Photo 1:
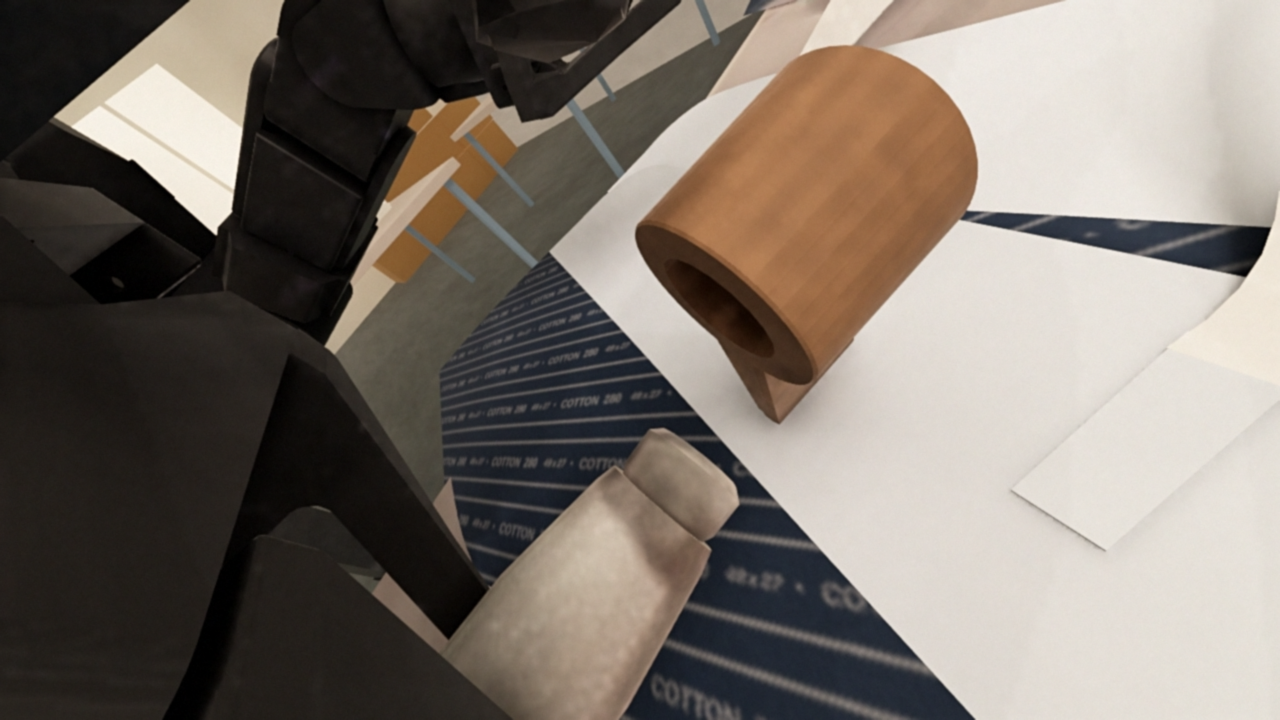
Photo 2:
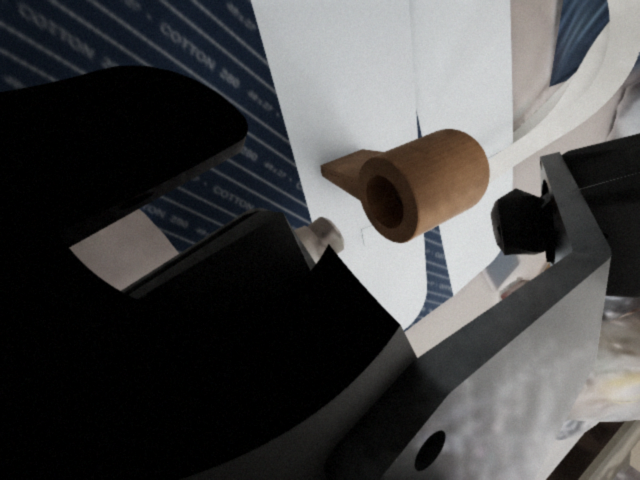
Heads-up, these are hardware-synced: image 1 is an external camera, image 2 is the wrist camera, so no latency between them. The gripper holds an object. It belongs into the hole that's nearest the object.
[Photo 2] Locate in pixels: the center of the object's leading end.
(333, 231)

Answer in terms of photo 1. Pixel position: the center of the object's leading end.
(697, 457)

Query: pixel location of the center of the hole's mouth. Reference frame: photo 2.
(382, 202)

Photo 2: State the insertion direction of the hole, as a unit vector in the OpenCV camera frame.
[0.89, -0.42, 0.20]

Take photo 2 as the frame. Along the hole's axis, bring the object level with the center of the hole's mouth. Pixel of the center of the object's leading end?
(369, 215)

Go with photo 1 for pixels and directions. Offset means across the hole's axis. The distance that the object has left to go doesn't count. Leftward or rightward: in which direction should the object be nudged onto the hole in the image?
Leftward

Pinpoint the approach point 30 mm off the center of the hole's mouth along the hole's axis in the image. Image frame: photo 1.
(613, 422)

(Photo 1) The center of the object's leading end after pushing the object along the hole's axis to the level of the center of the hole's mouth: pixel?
(776, 370)

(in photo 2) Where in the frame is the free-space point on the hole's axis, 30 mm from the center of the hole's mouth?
(330, 227)

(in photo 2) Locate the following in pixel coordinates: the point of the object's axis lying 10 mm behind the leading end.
(319, 241)

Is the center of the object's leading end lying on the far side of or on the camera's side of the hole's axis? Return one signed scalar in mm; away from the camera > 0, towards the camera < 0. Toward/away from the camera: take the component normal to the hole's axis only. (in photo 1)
6.0

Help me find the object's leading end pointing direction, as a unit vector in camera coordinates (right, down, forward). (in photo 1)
[0.64, -0.75, 0.20]

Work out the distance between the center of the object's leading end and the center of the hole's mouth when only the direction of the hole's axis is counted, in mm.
24.1 mm

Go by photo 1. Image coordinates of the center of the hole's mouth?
(716, 310)

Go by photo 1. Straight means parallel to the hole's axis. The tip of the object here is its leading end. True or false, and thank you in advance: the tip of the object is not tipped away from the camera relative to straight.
False

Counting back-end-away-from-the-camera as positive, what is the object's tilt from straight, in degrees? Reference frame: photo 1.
-9 degrees

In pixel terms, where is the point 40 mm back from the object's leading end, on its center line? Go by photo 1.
(565, 631)

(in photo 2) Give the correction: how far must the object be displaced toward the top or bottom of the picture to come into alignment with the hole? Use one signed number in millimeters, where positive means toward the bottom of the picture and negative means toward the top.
-2.9 mm

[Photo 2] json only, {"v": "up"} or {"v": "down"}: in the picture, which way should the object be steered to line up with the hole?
{"v": "up"}

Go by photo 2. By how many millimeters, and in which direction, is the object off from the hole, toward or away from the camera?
17.6 mm away from the camera

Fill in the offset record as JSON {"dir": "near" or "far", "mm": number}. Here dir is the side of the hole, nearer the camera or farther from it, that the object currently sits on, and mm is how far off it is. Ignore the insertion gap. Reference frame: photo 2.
{"dir": "far", "mm": 17.6}
